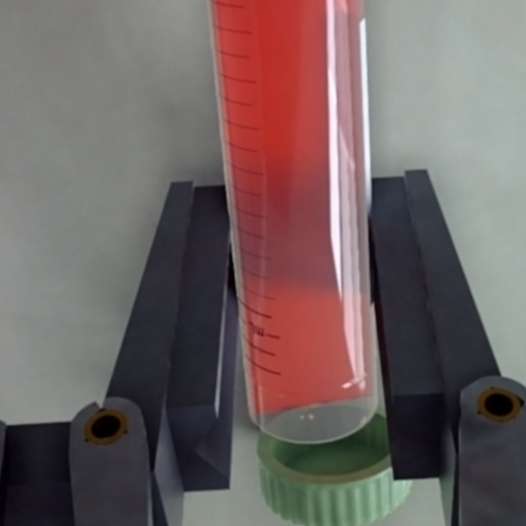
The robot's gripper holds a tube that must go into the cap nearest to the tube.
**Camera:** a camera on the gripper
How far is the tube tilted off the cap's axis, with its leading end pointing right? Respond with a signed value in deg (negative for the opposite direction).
-1
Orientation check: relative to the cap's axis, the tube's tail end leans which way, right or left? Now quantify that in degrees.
1 degree right
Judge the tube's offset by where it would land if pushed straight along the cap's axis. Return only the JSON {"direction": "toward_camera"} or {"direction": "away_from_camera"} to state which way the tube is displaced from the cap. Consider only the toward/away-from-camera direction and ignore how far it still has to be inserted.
{"direction": "toward_camera"}
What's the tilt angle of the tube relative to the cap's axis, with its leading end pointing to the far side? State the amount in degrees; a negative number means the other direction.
+7
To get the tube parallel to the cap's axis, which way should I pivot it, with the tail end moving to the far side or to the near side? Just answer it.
Far side
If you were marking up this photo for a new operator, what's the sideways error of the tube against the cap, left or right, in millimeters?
Left, 3.7 mm
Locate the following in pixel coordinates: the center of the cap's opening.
(333, 438)
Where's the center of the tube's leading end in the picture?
(313, 403)
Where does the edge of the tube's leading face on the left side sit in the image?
(249, 408)
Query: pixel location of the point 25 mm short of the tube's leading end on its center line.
(306, 302)
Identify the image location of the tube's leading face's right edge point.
(377, 398)
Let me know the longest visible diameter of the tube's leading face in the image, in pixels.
128
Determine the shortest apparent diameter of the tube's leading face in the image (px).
80
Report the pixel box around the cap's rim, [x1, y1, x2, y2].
[270, 406, 395, 475]
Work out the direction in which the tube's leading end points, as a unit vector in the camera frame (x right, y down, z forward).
[0.04, 0.91, 0.41]
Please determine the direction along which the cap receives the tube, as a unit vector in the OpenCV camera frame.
[0.06, 0.96, 0.29]
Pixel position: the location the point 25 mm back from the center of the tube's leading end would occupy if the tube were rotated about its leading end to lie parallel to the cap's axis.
(304, 295)
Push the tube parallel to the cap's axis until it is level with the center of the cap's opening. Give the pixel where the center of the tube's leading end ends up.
(317, 451)
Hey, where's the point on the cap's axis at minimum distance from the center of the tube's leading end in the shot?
(329, 391)
